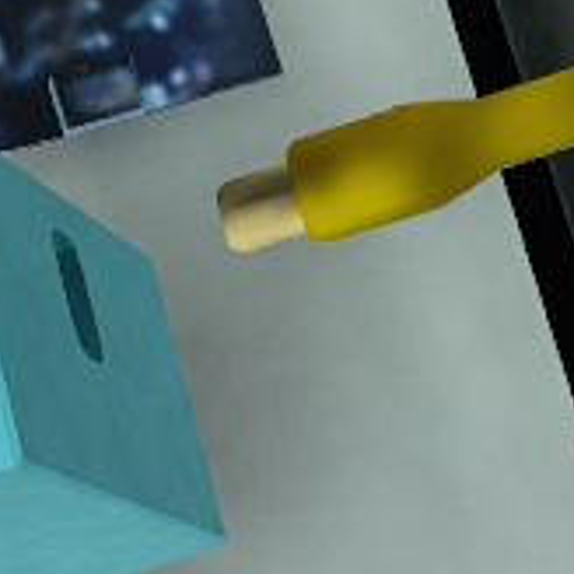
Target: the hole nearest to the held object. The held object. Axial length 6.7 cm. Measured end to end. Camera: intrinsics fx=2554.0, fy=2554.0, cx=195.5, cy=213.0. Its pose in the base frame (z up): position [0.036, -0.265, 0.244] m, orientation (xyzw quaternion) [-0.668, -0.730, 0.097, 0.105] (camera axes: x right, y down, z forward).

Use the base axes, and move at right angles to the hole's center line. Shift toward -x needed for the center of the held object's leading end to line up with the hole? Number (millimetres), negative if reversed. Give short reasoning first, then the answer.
Move toward the bottom of the picture ≈ 1.9 mm, along [0.88, 0.41, -0.25]
Move away from the viewer ≈ -8.1 mm, along [-0.35, 0.19, -0.92]
x: 1.9 × 0.88 + -8.1 × -0.35 = 4.5 mm
Final answer: -4.5
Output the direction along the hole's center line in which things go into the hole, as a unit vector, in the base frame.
[0.33, -0.89, -0.31]
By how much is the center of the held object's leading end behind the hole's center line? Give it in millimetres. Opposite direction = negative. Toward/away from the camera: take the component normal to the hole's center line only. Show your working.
Leading end at (224, 220), hole at (77, 295)
Gap along the axis ≈ 12.3 mm
Pushed straight in, it lands at (93, 266)
Its miss has a component of 24.5 px away from the viewer
Scale that way ≈ 3.01 px/mm
Offset = 24.5 / 3.01 = 8.1 mm
Final answer: 8.1
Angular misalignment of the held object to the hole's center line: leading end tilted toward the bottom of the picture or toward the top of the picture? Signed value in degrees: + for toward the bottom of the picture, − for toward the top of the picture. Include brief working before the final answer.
Leading end at (224, 220)
30 mm back along its center line: (556, 112)
If it were straight, that would be at (554, 105)
The difference has a component of 7.5 px toward the bottom of the picture
At about 11.91 px/mm, that's 7.5 / 11.91 = 0.6 mm
Its back end leans asin(0.6 / 30) = 1° that way, so its leading end points toward the top of the picture
Final answer: -1
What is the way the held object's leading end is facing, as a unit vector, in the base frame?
[0.31, -0.90, -0.32]
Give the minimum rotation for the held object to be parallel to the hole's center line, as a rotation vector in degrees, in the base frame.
[0, 0, 1]
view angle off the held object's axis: 78°
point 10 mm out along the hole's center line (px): (186, 257)
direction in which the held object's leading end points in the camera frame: [-0.93, 0.30, 0.22]
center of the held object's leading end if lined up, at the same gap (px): (212, 248)
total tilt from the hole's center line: 1°
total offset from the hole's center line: 8.4 mm
